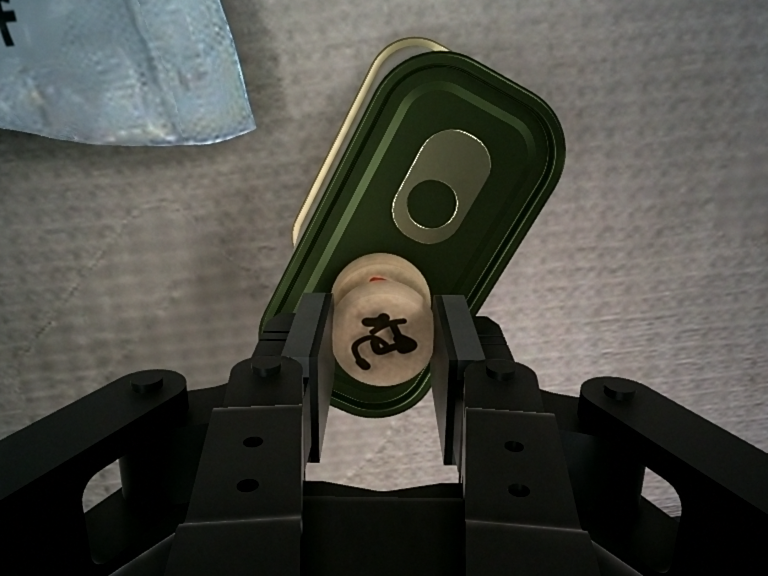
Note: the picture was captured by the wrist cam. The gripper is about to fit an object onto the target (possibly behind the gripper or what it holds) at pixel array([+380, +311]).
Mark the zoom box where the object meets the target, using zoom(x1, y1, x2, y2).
zoom(300, 200, 490, 390)
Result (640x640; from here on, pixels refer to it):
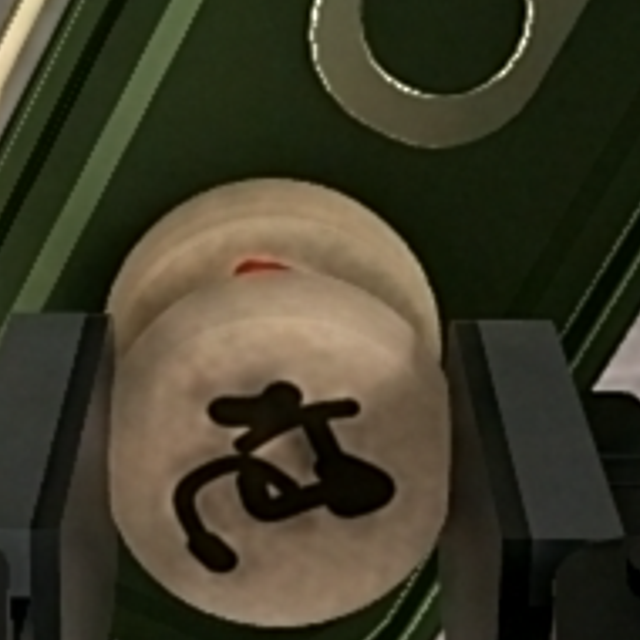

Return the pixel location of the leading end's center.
[279, 416]

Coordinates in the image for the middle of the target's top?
[272, 374]

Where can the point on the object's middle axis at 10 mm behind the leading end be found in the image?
[279, 481]

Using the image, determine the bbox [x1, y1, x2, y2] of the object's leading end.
[113, 262, 446, 562]

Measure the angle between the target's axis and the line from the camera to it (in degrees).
24°

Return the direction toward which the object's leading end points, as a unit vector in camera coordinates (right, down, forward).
[0.00, -0.39, 0.92]

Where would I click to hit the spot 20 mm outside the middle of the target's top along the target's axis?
[279, 500]

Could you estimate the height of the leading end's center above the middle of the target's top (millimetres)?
2.7 mm

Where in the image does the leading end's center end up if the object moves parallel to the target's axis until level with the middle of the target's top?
[278, 400]

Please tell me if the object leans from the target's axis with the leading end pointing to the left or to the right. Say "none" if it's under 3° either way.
none

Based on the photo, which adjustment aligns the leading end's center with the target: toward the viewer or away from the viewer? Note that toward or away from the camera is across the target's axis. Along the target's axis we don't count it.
toward
